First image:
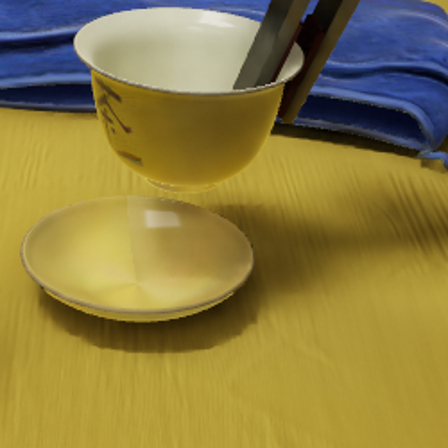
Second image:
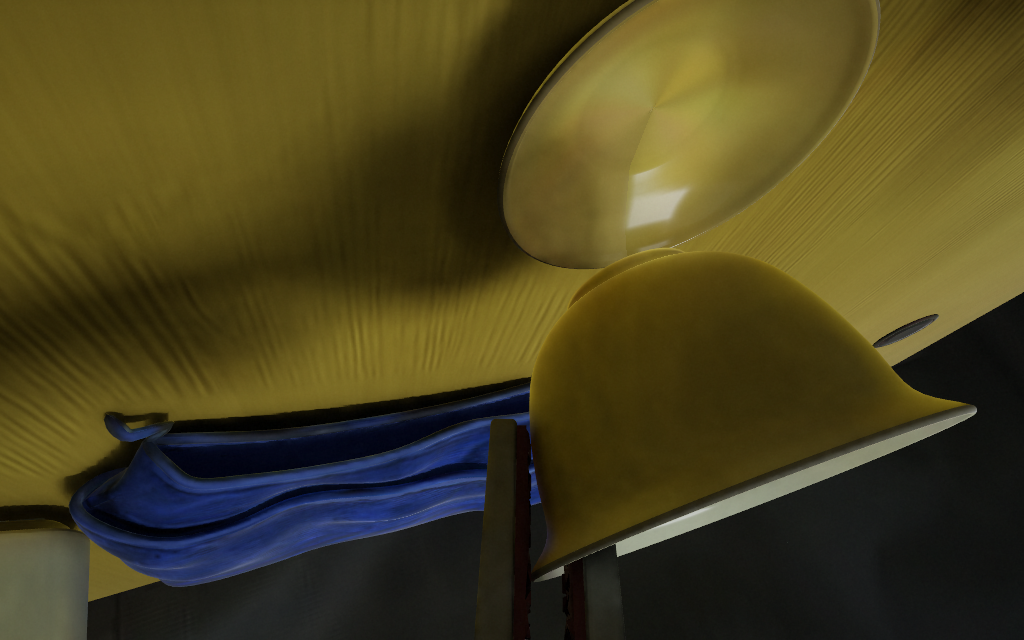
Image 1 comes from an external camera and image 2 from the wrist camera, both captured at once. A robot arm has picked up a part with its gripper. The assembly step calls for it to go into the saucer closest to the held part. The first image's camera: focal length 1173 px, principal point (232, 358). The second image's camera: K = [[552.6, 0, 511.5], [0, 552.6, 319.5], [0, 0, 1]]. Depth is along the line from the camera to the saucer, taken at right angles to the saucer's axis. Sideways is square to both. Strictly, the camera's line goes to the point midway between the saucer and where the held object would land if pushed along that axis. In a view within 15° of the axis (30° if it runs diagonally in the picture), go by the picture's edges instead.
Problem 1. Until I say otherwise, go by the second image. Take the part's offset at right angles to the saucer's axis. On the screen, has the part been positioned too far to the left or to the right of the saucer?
It has been positioned too far to the left.
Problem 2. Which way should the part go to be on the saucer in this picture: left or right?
right
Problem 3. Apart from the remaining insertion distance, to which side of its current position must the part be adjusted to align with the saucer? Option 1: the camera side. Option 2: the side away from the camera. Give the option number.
1
